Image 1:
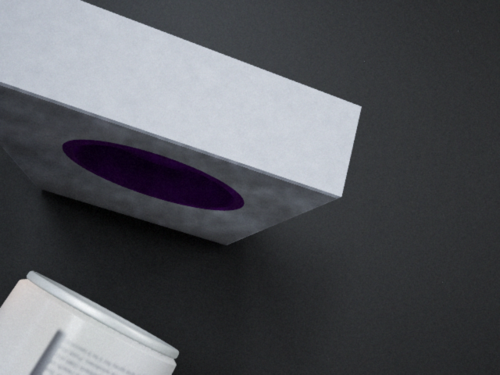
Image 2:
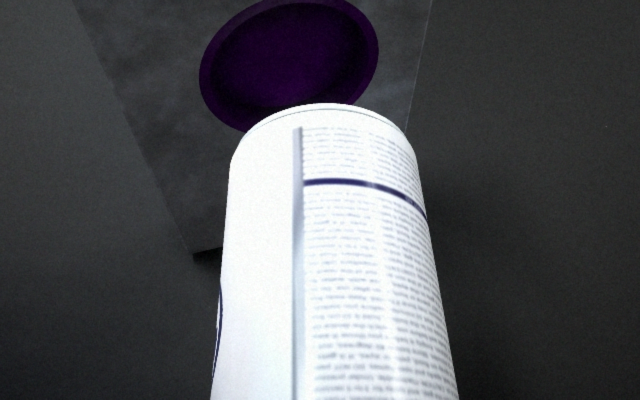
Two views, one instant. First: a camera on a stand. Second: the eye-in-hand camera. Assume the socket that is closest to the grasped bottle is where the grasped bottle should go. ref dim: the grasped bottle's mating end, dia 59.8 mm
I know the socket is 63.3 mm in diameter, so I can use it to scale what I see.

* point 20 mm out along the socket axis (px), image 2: (304, 110)
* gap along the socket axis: 51 mm
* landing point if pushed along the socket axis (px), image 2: (287, 62)
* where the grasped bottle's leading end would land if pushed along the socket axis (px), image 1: (152, 175)
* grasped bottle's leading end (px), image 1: (107, 311)
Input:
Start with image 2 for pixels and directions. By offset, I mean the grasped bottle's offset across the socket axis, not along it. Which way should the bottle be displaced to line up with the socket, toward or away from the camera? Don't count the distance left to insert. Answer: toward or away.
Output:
away
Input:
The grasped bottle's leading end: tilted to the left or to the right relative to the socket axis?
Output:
right
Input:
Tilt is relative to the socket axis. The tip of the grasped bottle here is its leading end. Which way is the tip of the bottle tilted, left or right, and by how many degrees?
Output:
Right, 12.7 degrees
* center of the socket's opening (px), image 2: (291, 74)
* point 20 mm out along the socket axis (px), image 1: (138, 229)
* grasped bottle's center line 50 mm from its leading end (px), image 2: (329, 308)
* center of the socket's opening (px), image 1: (155, 179)
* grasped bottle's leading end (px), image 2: (323, 165)
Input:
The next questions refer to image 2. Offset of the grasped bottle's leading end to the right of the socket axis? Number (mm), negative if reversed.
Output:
0
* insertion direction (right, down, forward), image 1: [0.26, -0.93, 0.26]
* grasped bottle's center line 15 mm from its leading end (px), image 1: (82, 352)
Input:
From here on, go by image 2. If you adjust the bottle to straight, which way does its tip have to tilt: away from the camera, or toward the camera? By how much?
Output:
Toward the camera, 4.5 degrees
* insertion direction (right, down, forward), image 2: [-0.26, -0.81, 0.53]
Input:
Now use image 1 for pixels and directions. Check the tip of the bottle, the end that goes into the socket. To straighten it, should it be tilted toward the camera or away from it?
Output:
Toward the camera
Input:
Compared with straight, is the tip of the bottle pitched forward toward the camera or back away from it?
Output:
The tip is pitched back away from the camera.
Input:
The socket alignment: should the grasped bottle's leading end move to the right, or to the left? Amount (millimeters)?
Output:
right, 1 mm
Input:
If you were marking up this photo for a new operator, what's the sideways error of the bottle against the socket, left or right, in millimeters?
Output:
Left, 1 mm
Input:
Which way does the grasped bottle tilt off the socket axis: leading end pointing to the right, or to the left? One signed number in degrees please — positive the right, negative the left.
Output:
13.4
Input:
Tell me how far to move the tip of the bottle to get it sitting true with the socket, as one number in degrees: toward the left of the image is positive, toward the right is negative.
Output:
13.4°
